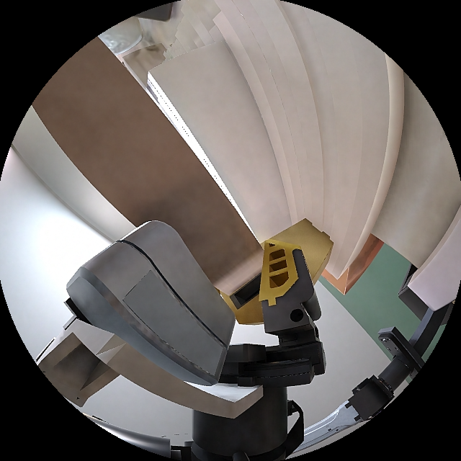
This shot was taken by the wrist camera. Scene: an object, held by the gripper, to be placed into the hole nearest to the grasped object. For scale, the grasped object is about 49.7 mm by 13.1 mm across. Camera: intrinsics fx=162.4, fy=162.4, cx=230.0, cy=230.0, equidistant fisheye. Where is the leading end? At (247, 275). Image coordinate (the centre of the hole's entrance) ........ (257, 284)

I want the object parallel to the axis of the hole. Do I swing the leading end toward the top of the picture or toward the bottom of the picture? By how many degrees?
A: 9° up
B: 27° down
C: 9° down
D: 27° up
A

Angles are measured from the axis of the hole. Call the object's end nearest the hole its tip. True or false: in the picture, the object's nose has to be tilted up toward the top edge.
True

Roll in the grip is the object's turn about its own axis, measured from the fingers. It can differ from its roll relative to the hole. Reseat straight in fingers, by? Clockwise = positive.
+26°

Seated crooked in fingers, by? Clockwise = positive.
-26°

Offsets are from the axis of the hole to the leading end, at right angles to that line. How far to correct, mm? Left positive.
-4 mm

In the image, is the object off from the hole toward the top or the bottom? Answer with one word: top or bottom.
top

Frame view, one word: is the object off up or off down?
up

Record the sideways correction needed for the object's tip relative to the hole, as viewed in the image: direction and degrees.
Left, 7°

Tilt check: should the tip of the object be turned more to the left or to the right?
left

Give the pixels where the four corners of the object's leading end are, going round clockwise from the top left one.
(223, 285), (265, 253), (272, 262), (228, 296)

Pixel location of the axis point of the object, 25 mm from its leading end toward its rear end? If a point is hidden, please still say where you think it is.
(233, 261)

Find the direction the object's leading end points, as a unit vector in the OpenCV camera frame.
[0.51, 0.61, 0.61]

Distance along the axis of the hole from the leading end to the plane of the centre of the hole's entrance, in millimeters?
Unclear at this size: probably 7 to 24 mm. A closer look would help.

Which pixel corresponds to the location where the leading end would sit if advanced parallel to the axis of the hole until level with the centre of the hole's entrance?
(253, 280)

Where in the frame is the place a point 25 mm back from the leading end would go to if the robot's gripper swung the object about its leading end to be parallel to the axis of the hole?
(237, 265)
